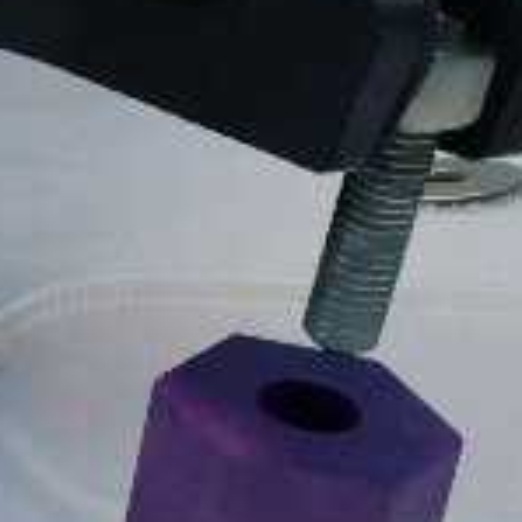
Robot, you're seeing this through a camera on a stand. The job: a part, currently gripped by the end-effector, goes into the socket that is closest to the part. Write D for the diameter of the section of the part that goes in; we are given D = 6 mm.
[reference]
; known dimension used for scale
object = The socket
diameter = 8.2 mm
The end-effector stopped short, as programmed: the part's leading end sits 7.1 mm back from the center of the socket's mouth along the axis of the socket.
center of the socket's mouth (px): (308, 406)
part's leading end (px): (338, 338)
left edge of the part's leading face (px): (299, 328)
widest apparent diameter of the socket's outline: 108 px
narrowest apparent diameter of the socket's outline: 48 px
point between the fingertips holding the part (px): (462, 91)
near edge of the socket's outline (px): (303, 430)
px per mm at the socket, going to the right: 13.0
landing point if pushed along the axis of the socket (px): (319, 419)

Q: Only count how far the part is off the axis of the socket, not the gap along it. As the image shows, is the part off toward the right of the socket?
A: Yes

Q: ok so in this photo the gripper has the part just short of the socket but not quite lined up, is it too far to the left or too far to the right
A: too far to the right

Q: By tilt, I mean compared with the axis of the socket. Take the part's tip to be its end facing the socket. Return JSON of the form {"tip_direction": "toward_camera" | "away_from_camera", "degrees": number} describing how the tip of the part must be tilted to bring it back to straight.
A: {"tip_direction": "toward_camera", "degrees": 4}

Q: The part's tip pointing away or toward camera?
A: away

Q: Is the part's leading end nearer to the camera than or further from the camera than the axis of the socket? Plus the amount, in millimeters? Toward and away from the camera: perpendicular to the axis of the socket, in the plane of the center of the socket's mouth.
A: nearer, 1.7 mm
